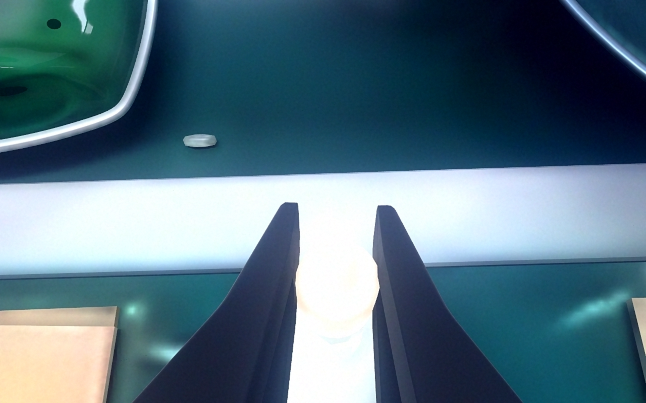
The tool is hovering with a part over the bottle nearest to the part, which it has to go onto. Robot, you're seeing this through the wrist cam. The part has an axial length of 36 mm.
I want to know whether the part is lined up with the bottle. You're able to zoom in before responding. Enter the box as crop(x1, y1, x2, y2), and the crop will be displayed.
crop(200, 200, 390, 390)
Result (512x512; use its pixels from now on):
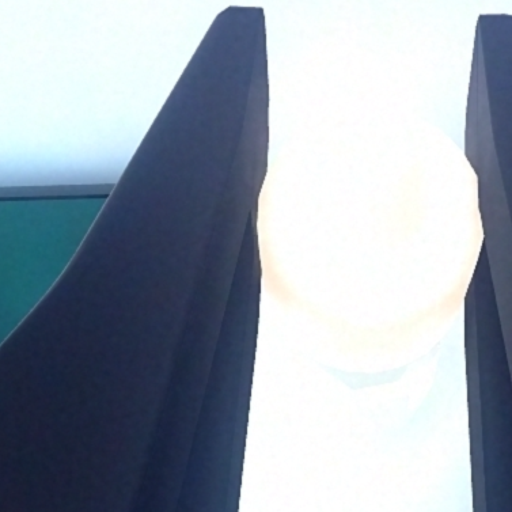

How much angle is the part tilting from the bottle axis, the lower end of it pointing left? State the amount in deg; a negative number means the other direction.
0
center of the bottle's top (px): (364, 331)
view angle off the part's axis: 13°
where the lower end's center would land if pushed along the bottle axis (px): (364, 289)

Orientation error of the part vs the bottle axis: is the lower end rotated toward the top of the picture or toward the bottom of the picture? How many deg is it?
up, 3°

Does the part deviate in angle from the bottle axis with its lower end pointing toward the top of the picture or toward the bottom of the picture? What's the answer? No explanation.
up
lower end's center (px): (364, 267)

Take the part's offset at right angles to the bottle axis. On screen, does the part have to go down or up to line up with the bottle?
Down

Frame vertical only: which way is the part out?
Toward the top
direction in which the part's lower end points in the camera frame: [0.02, 0.40, 0.92]
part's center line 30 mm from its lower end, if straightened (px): (363, 143)
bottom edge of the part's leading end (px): (365, 373)
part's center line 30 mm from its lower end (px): (364, 162)
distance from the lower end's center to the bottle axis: 3.6 mm
